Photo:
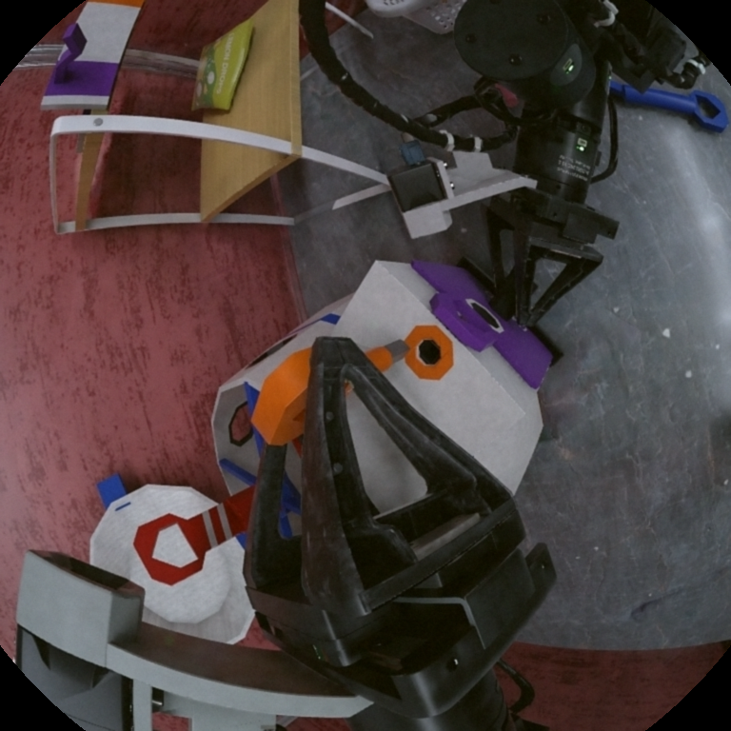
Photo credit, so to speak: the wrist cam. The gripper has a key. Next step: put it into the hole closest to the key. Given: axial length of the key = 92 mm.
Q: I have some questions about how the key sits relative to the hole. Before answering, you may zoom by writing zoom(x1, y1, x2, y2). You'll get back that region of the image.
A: zoom(380, 290, 480, 390)
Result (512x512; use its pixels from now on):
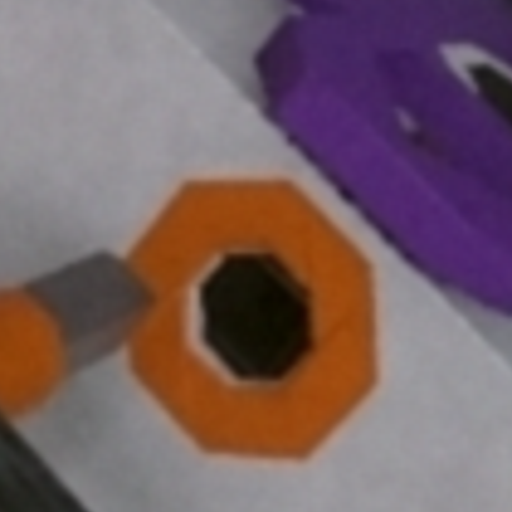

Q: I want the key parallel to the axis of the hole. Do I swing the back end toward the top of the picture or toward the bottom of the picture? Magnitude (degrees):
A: 5° up

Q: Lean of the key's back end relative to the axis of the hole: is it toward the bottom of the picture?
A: yes

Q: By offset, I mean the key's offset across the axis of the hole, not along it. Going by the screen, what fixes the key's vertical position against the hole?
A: Bring it lower

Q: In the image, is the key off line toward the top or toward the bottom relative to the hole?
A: Toward the top

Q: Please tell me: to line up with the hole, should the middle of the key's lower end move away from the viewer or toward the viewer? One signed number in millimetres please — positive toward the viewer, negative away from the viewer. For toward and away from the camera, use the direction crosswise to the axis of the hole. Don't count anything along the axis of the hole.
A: 4

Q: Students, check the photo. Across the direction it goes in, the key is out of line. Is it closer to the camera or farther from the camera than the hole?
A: Farther

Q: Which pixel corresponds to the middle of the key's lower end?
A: (125, 293)

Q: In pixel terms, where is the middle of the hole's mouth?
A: (246, 320)

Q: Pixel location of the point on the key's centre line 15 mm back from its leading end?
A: (50, 329)

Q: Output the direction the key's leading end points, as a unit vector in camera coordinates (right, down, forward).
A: [0.60, -0.29, 0.75]

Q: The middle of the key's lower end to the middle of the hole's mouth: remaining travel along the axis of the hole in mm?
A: 16 mm

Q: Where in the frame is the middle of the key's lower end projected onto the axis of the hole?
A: (178, 346)

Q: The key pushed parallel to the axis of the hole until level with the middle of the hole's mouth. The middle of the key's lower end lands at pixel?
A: (195, 270)
